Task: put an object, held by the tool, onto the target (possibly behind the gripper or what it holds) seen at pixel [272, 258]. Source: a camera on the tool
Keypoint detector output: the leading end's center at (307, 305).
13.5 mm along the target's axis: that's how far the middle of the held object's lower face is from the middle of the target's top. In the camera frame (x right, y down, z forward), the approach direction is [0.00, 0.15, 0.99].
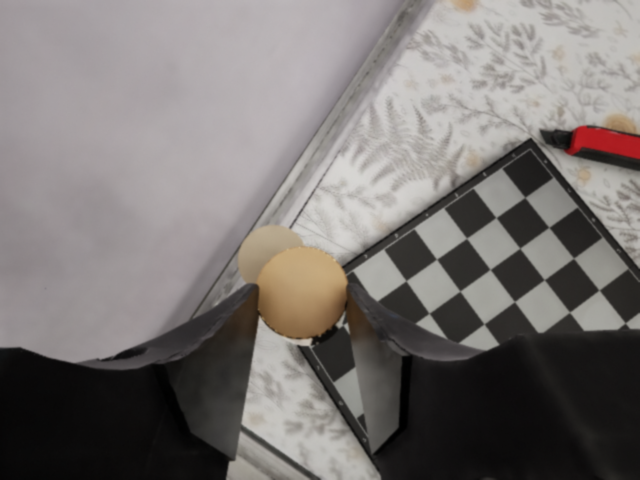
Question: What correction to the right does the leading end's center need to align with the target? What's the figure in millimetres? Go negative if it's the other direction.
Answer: -22.2
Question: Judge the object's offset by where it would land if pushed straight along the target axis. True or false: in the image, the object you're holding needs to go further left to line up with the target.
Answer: True
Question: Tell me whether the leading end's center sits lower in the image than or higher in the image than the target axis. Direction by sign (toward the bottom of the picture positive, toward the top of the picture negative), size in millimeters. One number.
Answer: 27.2
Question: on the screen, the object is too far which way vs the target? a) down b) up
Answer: a
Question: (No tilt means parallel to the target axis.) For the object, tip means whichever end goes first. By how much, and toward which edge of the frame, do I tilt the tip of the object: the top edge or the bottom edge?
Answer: 14.3° toward the top edge
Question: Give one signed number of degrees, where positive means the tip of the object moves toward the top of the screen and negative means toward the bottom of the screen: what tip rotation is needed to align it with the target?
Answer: 14.3
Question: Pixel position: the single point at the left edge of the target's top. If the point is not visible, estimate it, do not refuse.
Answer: (236, 258)
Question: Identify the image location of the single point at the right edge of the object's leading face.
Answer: (345, 305)
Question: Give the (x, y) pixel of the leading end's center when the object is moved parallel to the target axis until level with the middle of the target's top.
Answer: (308, 304)
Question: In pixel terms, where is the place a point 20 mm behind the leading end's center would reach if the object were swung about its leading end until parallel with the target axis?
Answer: (305, 308)
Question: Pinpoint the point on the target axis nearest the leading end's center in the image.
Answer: (268, 256)
